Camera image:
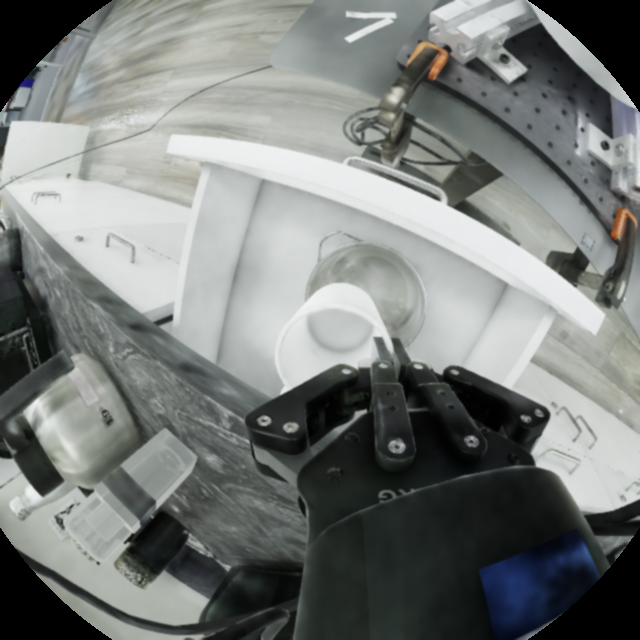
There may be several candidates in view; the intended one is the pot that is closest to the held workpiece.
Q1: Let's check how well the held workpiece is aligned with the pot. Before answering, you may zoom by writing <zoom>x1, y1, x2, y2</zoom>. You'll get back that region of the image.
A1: <zoom>260, 170, 490, 400</zoom>
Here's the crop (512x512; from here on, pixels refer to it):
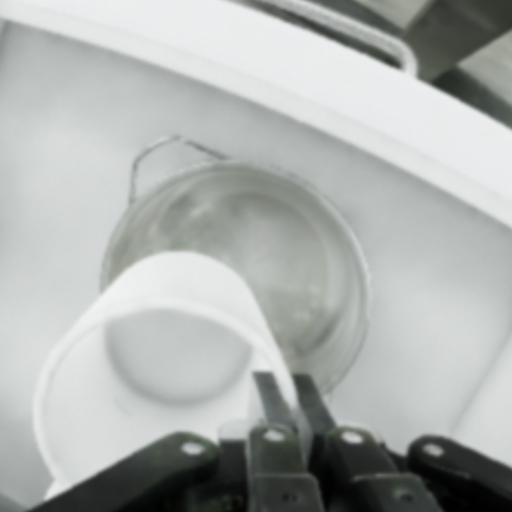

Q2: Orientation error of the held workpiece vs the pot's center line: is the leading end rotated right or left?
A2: Left

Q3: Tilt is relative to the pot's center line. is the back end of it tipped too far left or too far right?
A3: right

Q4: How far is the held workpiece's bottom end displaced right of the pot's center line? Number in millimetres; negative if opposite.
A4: -16

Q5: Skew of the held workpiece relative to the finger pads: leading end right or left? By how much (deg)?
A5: 3° right

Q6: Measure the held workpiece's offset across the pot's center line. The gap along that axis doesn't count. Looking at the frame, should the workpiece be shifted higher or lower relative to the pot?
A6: Higher

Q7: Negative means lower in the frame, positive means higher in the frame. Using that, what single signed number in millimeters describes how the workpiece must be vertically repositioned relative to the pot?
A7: +7 mm

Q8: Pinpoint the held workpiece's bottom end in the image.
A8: (179, 331)

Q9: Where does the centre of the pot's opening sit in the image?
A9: (231, 300)

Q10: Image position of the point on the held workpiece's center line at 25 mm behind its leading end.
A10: (176, 353)

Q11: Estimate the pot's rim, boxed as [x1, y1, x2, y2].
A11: [108, 170, 361, 419]

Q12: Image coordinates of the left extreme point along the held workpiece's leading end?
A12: (99, 328)

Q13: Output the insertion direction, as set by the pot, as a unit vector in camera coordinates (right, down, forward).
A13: [0.30, -0.30, 0.91]

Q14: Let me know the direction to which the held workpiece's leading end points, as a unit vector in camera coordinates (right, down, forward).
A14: [0.12, -0.32, 0.94]

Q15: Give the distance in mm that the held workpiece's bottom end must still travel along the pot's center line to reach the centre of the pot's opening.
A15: Can't tell exactly from this far: about 13 to 39 mm. A closer look would help.

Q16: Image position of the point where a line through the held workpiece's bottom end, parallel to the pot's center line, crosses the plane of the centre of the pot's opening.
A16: (194, 312)

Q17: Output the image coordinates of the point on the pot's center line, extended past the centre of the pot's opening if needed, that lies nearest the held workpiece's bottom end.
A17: (220, 318)

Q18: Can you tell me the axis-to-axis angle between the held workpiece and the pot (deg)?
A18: 10
